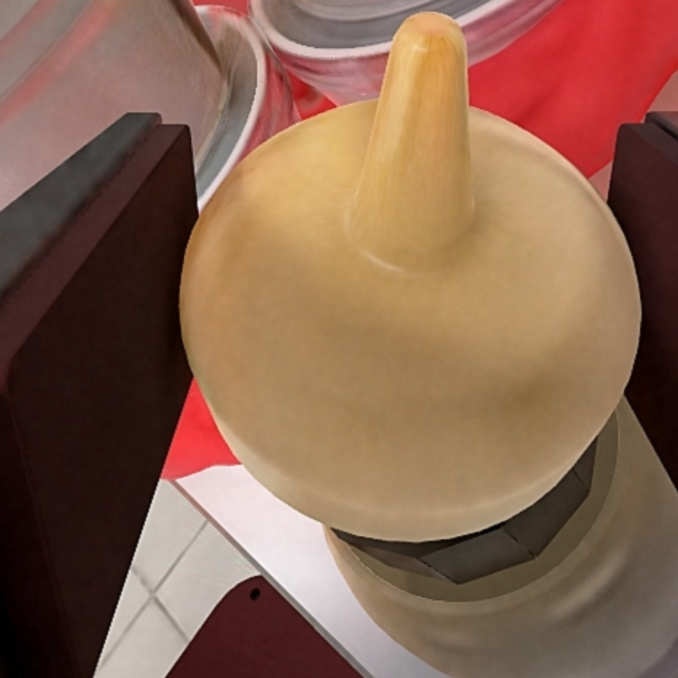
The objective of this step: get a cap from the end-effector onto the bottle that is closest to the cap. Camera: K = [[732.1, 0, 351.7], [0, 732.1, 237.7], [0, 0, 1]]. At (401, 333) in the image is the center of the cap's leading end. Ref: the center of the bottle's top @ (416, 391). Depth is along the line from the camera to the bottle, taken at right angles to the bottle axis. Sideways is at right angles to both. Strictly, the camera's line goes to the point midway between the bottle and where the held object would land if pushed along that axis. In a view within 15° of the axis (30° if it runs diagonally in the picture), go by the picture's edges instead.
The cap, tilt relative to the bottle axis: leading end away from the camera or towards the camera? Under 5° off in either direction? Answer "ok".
Away

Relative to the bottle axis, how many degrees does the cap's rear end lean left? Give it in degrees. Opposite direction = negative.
-18

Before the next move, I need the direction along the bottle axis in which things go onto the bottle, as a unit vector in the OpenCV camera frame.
[0.45, 0.54, 0.71]

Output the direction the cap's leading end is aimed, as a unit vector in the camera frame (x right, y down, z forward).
[0.01, 0.55, 0.83]

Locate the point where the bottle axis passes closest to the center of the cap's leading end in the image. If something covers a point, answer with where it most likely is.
(376, 349)

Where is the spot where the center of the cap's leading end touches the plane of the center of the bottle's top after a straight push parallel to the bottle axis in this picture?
(439, 376)
